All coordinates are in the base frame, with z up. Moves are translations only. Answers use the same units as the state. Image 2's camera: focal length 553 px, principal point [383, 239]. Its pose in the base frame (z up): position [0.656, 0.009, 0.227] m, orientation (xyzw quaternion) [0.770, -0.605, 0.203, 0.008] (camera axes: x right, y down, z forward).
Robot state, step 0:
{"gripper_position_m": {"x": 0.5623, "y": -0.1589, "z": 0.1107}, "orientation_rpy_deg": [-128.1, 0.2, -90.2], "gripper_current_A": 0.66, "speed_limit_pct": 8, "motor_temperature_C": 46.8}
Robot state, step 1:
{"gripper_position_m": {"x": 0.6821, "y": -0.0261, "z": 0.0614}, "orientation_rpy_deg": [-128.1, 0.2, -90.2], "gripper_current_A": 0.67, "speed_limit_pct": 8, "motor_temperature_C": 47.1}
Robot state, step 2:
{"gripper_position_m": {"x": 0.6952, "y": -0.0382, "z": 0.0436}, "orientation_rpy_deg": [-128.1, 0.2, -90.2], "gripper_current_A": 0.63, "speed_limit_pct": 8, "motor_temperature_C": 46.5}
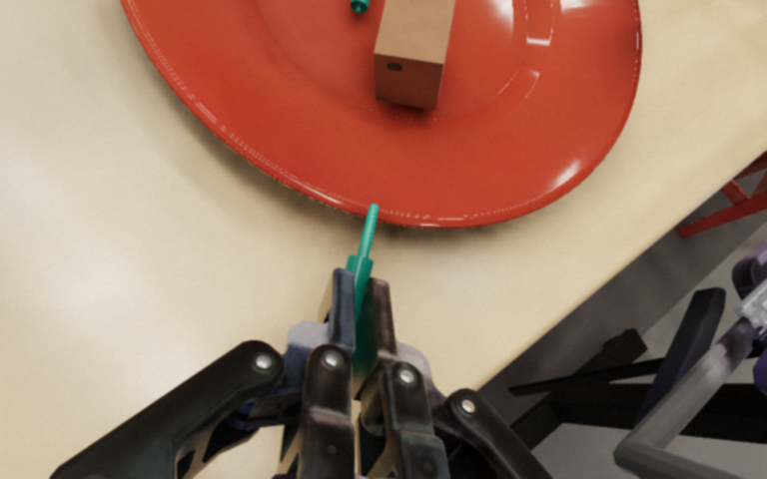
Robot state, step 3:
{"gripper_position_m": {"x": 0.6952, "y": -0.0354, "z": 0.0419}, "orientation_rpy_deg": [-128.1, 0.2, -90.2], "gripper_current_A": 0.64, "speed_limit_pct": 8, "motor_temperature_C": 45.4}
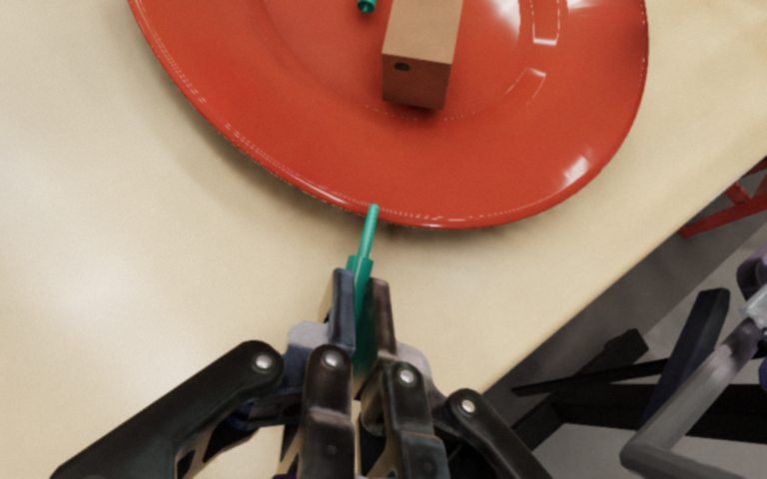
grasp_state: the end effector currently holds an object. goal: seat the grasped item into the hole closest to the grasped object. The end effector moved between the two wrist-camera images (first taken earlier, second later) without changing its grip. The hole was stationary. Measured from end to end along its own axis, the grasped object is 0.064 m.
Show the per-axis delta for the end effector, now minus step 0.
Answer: {"x": 0.1329, "y": 0.1235, "z": -0.0688}
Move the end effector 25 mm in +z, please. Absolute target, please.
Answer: {"x": 0.6952, "y": -0.0354, "z": 0.0669}
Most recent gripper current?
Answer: 0.64 A
